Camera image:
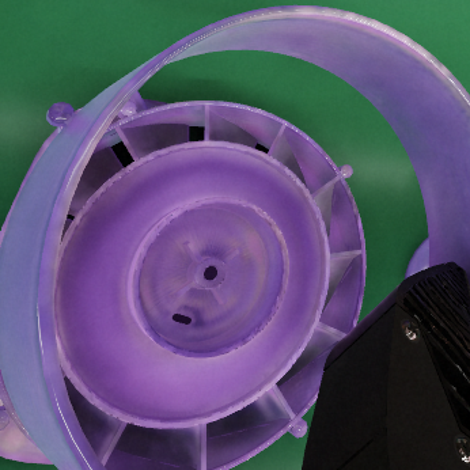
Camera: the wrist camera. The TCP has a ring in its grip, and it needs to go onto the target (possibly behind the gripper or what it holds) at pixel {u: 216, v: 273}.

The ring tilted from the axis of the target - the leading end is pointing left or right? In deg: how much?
Left, 6°
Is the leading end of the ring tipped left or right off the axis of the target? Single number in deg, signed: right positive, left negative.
-6
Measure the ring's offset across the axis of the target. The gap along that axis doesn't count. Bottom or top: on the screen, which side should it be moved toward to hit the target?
bottom
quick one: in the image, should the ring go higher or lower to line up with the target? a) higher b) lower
b
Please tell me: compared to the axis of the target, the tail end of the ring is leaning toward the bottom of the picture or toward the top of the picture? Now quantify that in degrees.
Up, 1°
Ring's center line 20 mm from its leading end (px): (290, 246)
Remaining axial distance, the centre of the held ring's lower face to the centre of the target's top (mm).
Unclear when looking along the axis: probably 26 to 50 mm. A side view would help.
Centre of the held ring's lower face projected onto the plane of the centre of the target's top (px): (233, 250)
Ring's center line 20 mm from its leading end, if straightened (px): (282, 247)
